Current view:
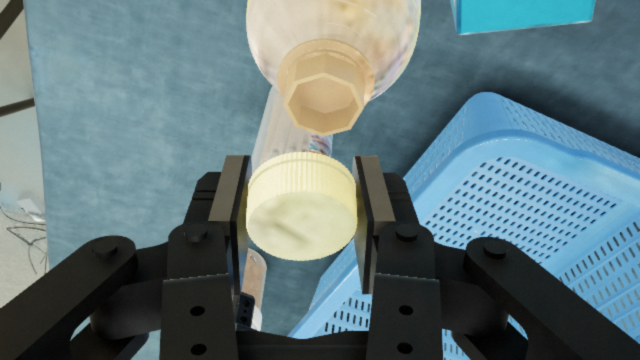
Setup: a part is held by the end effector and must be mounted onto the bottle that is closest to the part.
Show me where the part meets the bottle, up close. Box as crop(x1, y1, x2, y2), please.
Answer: crop(230, 20, 470, 260)
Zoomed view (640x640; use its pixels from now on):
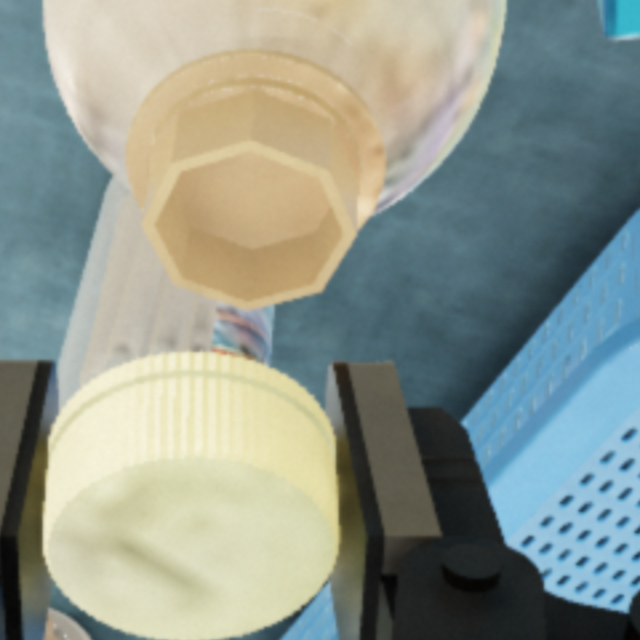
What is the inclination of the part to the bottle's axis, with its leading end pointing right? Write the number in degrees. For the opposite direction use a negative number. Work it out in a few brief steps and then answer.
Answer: Leading end at (192, 456)
10 mm back along its center line: (193, 527)
If it were straight, that would be at (184, 527)
The difference has a component of 8.3 px right
At about 9.88 px/mm, that's 8.3 / 9.88 = 0.8 mm
Its back end leans asin(0.8 / 10) = 5° that way, so its leading end points left
Final answer: -5
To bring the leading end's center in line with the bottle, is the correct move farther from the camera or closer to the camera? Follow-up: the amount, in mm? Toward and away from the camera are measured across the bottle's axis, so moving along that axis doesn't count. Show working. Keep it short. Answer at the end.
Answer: Leading end at (192, 456), bottle at (248, 230)
Gap along the axis ≈ 30.8 mm
Pushed straight on, it lands at (211, 269)
Its miss has a component of 42.3 px farther from the camera
Scale that way ≈ 6.61 px/mm
Offset = 42.3 / 6.61 = 6.4 mm
Final answer: closer, 6.4 mm
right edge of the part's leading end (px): (334, 460)
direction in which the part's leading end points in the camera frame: [-0.03, -0.71, 0.70]
